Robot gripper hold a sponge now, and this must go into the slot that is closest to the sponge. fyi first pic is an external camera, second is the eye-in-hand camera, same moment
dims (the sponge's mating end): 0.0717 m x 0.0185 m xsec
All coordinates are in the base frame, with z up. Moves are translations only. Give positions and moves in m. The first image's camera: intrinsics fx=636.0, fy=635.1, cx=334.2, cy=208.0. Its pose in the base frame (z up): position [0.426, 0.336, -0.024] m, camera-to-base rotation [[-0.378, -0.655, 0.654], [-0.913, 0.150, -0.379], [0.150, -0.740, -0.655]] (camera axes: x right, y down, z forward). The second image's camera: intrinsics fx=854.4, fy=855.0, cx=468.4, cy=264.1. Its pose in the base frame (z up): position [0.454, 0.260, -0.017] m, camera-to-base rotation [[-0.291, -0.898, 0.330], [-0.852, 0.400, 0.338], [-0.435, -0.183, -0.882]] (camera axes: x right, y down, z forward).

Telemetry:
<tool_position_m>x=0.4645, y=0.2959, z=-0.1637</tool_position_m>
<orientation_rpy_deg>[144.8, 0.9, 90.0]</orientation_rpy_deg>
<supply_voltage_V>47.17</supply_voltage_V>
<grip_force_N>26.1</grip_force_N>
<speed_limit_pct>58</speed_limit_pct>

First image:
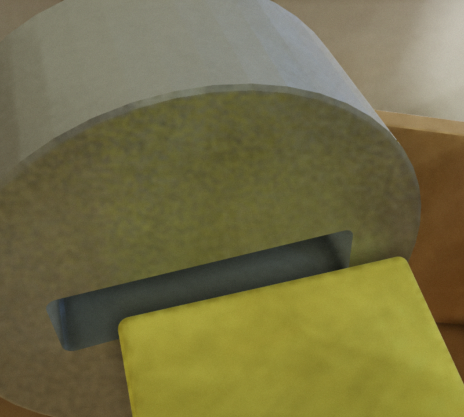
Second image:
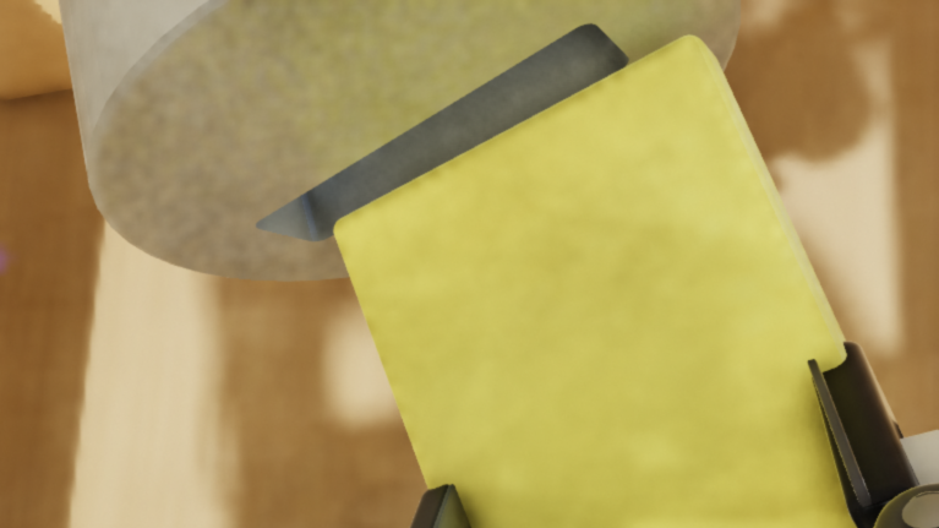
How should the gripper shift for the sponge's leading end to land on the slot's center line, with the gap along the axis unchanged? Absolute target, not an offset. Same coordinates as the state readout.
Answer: x=0.4645, y=0.3089, z=-0.1602
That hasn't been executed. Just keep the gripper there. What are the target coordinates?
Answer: x=0.4645, y=0.2959, z=-0.1637
